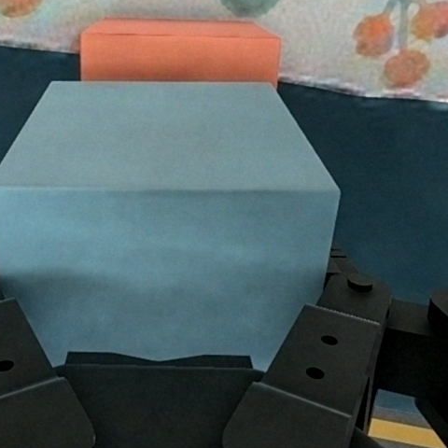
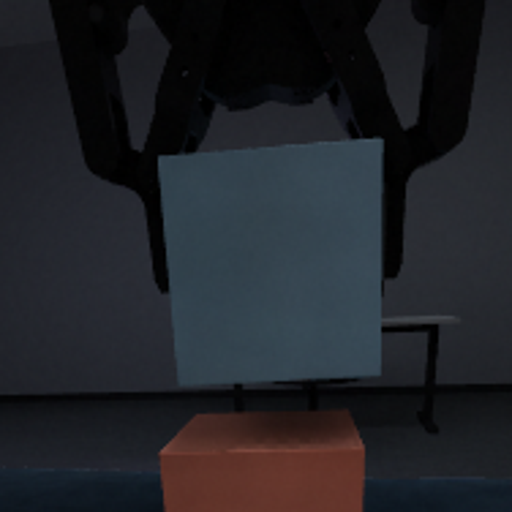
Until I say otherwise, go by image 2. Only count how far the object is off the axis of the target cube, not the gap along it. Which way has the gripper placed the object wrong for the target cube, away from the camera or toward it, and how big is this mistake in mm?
Away from the camera, 11.9 mm.
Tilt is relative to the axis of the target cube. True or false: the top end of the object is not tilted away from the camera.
False
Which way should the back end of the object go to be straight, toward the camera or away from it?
Toward the camera, by 7°.
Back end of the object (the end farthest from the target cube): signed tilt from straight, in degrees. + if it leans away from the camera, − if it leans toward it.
7°
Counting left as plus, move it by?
6.3 mm
